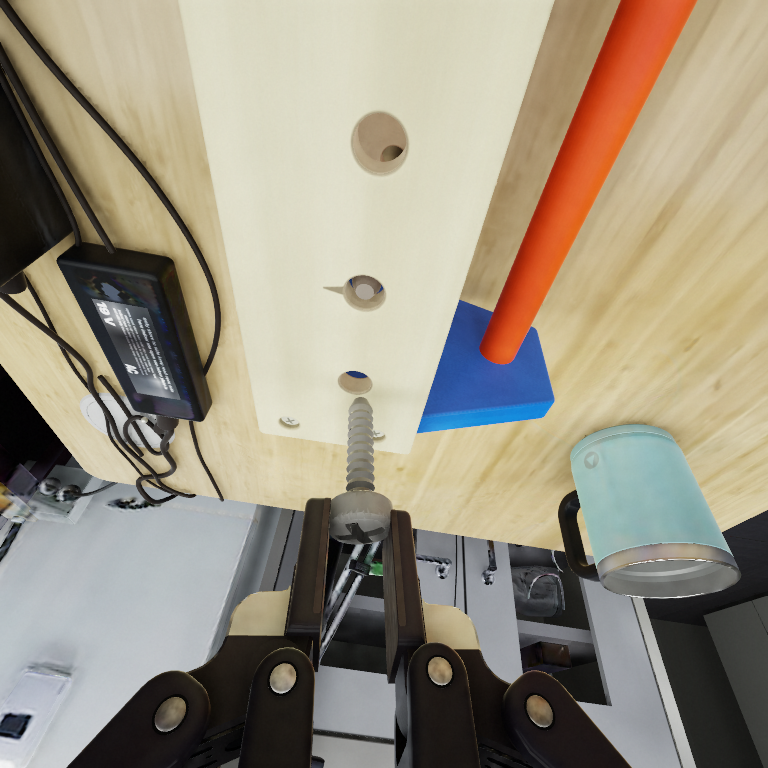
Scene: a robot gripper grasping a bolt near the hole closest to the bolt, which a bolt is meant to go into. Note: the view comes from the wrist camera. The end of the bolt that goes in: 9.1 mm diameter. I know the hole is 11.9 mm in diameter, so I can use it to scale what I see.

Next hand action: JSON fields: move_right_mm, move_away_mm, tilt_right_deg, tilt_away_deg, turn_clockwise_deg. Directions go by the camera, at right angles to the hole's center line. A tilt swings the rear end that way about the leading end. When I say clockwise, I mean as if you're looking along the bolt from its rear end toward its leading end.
{"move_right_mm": -3.3, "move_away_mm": -3.9, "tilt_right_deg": -7, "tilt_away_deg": 2, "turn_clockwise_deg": 0}
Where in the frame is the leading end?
[360, 402]
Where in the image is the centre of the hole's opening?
[355, 383]
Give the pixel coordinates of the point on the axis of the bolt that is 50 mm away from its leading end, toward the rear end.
[360, 533]
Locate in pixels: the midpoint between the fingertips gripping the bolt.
[359, 526]
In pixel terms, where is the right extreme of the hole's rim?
[371, 386]
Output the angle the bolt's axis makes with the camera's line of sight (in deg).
49 degrees
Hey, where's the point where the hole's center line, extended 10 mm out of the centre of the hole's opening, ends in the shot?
[351, 403]
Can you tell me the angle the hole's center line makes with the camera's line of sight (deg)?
48 degrees
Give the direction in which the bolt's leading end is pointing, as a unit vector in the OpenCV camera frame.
[-0.04, -0.72, 0.69]
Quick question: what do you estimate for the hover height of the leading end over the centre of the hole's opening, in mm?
5.2 mm
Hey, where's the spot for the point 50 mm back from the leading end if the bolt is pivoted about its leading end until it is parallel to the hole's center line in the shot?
[337, 534]
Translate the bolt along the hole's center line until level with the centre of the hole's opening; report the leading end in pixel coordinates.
[362, 391]
